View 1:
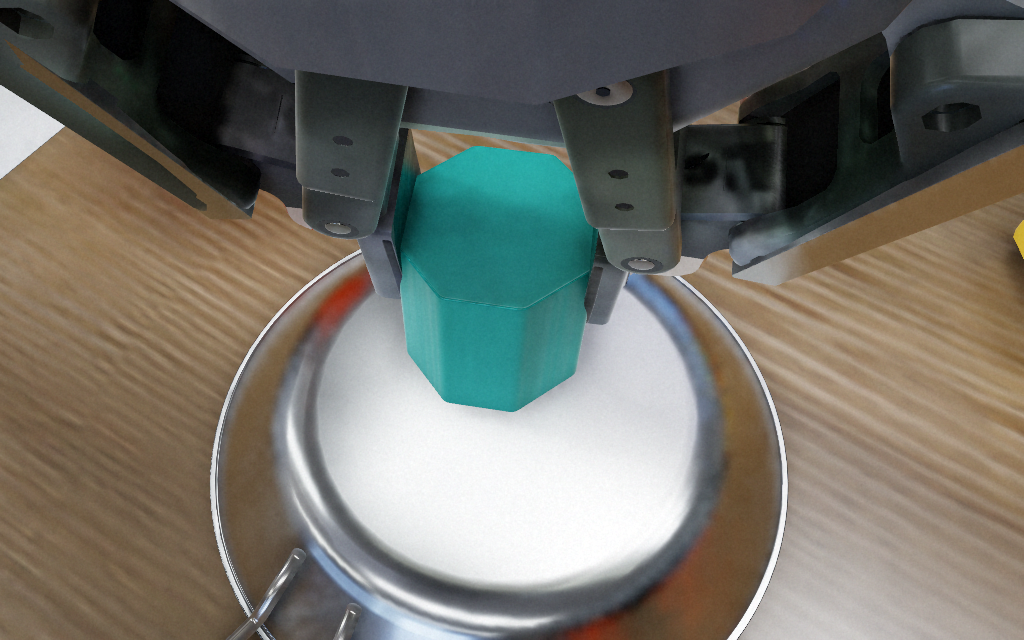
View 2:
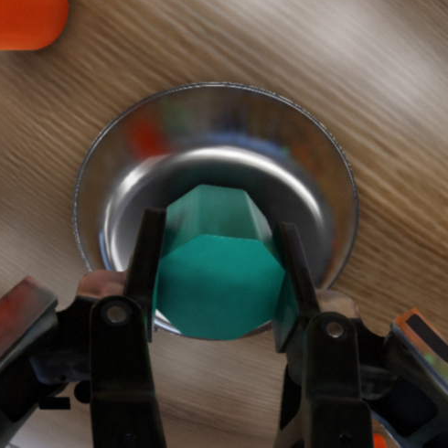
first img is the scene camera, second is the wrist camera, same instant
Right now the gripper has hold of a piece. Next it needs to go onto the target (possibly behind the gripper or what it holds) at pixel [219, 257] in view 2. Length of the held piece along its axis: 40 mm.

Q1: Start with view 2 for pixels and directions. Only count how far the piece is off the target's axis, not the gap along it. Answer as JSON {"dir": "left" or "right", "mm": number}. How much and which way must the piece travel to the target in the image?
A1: {"dir": "right", "mm": 1}

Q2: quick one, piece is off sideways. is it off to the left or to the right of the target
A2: to the left

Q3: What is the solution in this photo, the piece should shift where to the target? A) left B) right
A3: B

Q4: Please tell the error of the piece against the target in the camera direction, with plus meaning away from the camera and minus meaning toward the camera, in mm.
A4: -14 mm

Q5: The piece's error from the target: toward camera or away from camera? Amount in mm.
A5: Toward camera, 14 mm.
